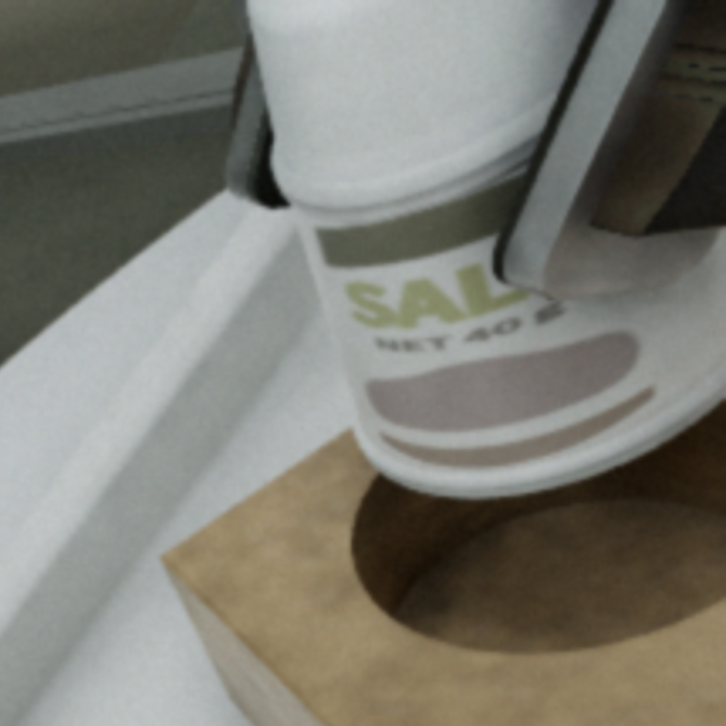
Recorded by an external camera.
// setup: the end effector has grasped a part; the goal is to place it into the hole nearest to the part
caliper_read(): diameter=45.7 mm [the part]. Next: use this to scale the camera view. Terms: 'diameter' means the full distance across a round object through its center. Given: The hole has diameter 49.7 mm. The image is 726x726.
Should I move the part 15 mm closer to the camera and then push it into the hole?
Not yet. Swing the part's back end 6° right, pivoting on its leading end. Then make that move, and slide it straight in.
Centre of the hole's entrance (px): (559, 502)
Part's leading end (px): (546, 359)
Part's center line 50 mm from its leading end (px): (446, 51)
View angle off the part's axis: 46°
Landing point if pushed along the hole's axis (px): (554, 424)
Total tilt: 6°
